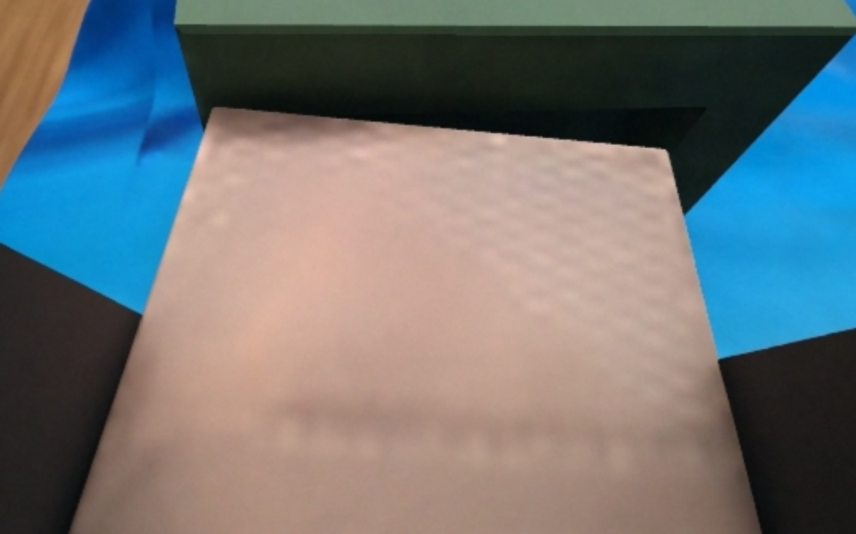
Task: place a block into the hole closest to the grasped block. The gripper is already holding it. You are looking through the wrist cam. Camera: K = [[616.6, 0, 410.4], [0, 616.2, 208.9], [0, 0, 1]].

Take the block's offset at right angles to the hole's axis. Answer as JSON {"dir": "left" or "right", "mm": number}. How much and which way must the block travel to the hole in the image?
{"dir": "right", "mm": 9.8}

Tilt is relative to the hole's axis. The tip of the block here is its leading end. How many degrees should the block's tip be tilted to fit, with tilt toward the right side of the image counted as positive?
-9°

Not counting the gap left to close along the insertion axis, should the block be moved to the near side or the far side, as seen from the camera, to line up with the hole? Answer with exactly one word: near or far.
far

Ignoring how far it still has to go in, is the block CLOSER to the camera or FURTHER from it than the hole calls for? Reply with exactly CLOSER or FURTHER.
CLOSER

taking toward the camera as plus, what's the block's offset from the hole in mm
+7.3 mm

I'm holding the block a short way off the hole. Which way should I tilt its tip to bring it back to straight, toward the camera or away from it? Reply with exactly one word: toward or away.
toward
